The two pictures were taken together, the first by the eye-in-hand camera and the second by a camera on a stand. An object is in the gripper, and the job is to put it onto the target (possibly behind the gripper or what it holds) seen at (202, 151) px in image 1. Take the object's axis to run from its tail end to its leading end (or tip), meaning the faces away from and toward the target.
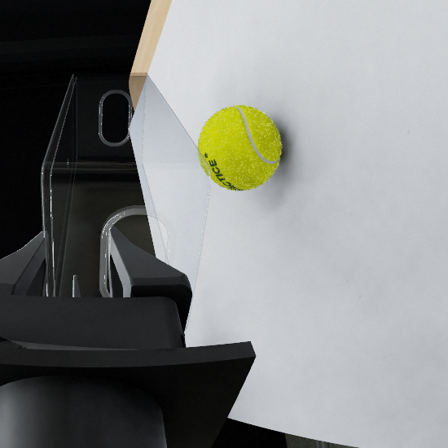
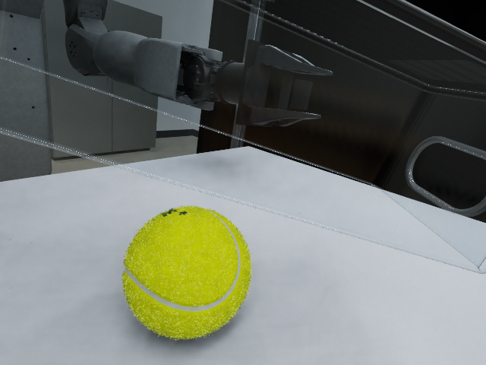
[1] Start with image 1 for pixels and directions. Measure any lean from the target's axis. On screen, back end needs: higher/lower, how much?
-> Lower, 7°

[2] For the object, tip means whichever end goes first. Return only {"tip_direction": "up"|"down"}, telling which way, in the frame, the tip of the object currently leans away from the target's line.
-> {"tip_direction": "down"}

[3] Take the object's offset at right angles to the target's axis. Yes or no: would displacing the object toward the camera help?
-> Yes

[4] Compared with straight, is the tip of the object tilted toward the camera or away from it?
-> The tip is tilted 9° toward the camera.

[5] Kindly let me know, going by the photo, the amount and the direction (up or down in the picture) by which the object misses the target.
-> Down, 6.2 mm

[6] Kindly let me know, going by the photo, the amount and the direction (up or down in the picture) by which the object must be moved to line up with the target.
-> Up, 6.2 mm

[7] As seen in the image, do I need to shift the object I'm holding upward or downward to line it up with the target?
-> upward
